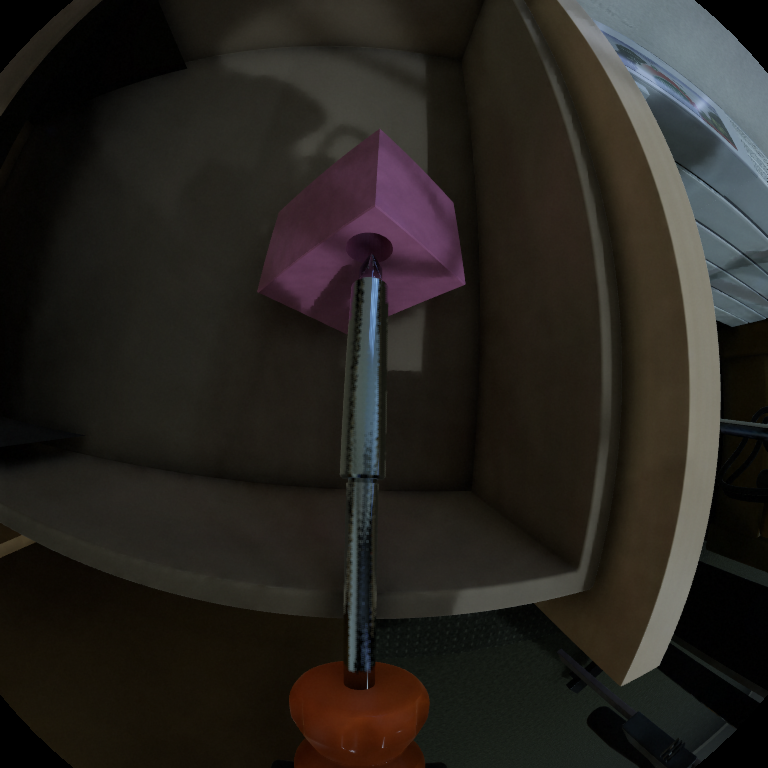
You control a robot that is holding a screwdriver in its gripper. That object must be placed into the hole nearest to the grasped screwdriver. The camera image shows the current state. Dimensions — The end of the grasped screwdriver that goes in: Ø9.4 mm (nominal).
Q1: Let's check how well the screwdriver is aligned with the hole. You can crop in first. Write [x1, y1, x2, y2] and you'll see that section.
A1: [300, 180, 440, 320]
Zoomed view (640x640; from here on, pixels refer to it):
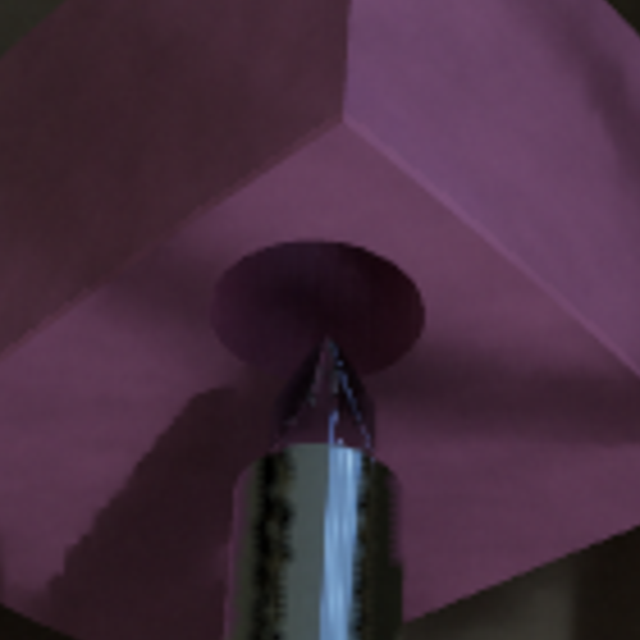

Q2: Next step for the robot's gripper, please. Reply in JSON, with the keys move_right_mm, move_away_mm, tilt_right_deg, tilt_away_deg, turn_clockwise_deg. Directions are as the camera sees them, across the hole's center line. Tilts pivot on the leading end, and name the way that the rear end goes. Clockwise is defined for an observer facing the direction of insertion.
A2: {"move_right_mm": -0.7, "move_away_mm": -2.1, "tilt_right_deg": 0, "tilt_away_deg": 1, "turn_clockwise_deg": 0}

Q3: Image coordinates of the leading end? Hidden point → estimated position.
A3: [327, 342]

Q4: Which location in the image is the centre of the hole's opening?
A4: [316, 314]

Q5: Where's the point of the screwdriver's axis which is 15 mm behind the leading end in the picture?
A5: [317, 547]

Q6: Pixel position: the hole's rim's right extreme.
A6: [425, 321]

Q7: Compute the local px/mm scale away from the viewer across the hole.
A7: 11.2

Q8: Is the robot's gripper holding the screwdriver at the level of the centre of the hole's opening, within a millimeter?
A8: Yes

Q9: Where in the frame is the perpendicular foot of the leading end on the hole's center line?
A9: [316, 318]

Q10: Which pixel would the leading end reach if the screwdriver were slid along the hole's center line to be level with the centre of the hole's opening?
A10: [327, 338]
